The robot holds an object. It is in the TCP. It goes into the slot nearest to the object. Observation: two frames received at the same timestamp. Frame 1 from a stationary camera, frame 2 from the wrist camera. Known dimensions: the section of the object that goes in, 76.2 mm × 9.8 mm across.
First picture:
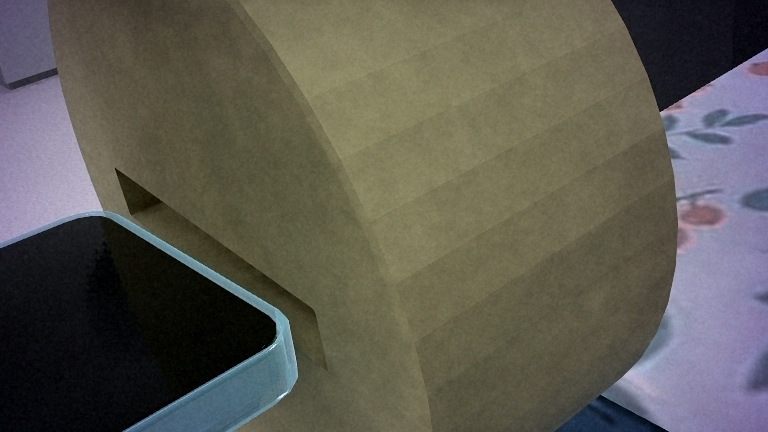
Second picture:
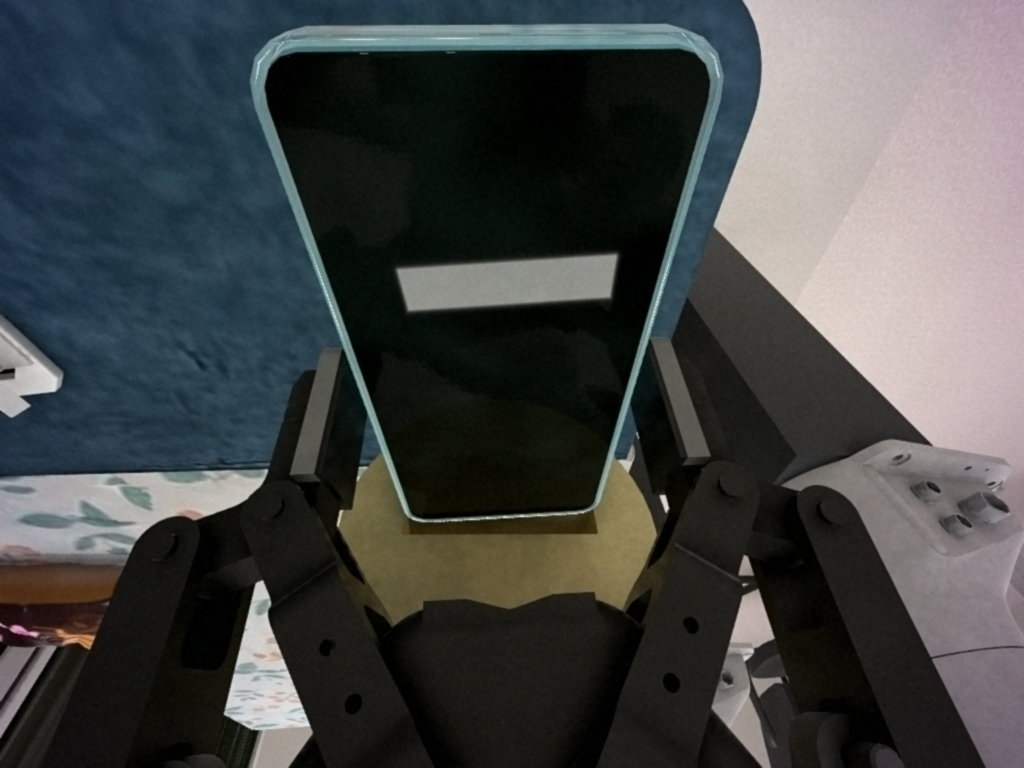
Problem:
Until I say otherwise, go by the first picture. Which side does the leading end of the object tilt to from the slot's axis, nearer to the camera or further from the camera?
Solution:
further
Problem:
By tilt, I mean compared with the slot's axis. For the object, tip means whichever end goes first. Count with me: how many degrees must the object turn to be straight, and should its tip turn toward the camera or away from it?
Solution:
5 degrees, toward the camera.
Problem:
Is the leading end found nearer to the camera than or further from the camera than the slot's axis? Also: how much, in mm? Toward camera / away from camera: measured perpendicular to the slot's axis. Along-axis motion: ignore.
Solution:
3 mm further
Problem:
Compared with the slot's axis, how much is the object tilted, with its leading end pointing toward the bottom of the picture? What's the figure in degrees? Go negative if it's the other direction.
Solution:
1
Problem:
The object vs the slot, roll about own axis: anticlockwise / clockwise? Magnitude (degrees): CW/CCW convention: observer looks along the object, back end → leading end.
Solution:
1° anticlockwise
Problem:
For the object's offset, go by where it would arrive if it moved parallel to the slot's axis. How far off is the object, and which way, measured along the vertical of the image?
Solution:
3 mm toward the bottom
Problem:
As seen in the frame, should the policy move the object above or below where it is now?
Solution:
Above
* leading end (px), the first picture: (193, 276)
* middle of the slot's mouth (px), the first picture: (203, 253)
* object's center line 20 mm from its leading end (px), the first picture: (96, 323)
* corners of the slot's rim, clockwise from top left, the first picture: (114, 166), (314, 310), (328, 372), (130, 215)
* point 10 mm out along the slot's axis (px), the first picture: (156, 276)
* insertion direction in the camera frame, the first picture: [0.77, -0.41, 0.49]
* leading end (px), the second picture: (502, 507)
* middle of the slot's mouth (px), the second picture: (501, 520)
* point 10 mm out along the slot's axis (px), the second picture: (502, 507)
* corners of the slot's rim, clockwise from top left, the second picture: (405, 506), (592, 507), (598, 534), (400, 534)
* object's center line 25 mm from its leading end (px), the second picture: (502, 474)
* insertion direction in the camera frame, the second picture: [-0.07, 0.73, 0.67]
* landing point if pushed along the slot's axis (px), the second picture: (502, 511)
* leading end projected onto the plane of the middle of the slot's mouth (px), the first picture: (207, 269)
